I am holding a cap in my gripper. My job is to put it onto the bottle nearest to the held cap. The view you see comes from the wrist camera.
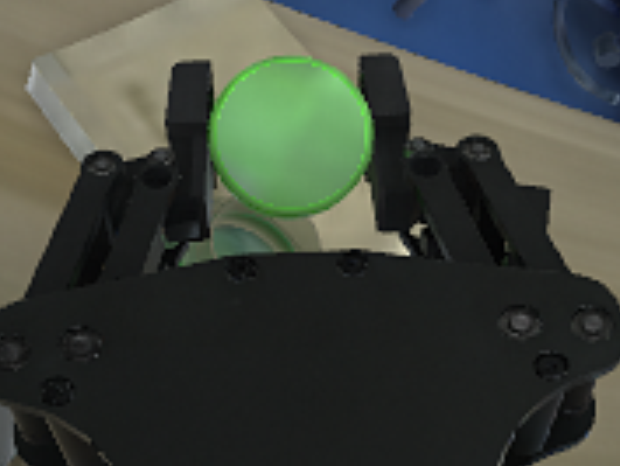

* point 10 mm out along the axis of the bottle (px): x=280, y=225
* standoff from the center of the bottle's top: 17.4 mm
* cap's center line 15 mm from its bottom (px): x=288, y=134
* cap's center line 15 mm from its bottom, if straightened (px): x=316, y=106
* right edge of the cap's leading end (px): x=365, y=154
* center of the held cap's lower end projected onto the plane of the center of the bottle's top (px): x=261, y=180
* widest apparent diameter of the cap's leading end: 154 px
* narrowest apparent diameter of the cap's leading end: 150 px
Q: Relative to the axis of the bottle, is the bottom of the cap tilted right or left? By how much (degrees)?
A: right, 17°
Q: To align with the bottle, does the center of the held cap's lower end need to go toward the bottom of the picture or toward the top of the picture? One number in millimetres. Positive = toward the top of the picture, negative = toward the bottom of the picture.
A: -14.6
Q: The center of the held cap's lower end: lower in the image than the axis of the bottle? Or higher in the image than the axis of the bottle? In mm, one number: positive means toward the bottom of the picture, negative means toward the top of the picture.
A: -14.6
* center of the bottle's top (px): x=264, y=243
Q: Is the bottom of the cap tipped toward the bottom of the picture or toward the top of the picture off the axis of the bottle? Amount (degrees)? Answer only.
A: up, 23°
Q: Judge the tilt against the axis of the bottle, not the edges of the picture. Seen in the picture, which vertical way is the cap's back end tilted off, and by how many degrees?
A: Down, 23°
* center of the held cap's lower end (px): x=288, y=143
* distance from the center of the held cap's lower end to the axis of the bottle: 14.6 mm
